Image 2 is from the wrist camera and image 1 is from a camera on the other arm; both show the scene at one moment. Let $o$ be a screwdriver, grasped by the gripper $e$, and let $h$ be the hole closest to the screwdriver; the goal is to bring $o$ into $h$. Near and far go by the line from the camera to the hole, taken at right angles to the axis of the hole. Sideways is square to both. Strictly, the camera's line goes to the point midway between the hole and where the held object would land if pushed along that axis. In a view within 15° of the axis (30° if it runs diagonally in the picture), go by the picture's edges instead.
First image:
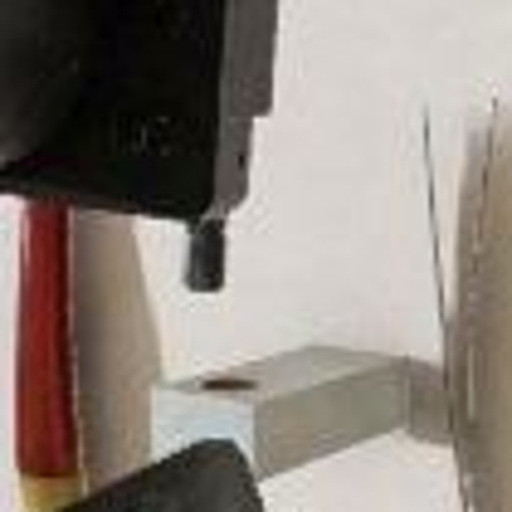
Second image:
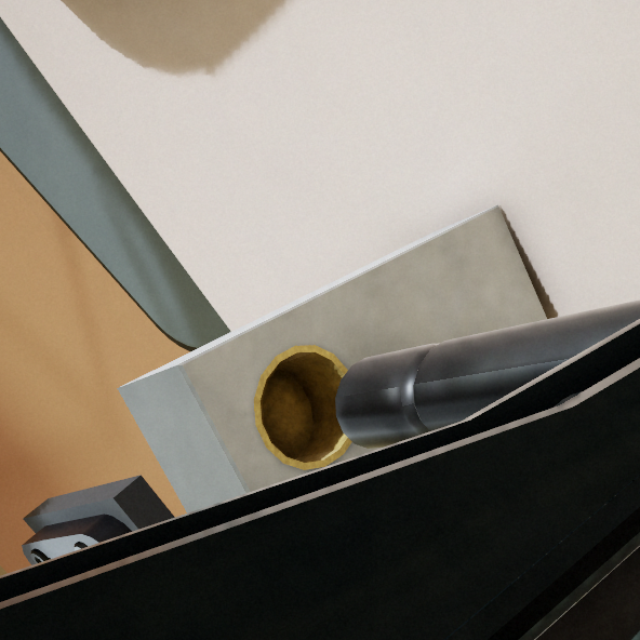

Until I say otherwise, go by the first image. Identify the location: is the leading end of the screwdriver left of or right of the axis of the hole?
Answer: left
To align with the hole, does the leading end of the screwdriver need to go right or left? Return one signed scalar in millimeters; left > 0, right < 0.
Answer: -5.8
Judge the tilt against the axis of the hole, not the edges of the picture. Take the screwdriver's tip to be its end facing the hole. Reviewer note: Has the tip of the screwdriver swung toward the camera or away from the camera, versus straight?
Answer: The tip has swung 3° away from the camera.
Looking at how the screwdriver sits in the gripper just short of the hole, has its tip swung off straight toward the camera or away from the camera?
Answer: Its tip has swung 3° away from the camera.
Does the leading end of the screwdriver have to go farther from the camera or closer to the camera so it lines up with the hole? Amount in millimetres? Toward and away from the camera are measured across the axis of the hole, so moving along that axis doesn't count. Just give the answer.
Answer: farther, 6.4 mm
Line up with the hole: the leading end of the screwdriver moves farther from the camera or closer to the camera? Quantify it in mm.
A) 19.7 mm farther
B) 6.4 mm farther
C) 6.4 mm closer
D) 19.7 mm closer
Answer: B
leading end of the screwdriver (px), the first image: [203, 289]
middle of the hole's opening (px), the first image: [231, 384]
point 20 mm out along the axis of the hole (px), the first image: [229, 298]
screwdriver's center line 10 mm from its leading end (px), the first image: [204, 245]
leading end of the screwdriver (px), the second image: [367, 403]
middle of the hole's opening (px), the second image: [309, 407]
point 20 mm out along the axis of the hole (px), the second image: [402, 382]
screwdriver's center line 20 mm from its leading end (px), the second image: [492, 384]
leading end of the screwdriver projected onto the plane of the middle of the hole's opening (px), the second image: [259, 431]
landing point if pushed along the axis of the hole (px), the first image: [206, 390]
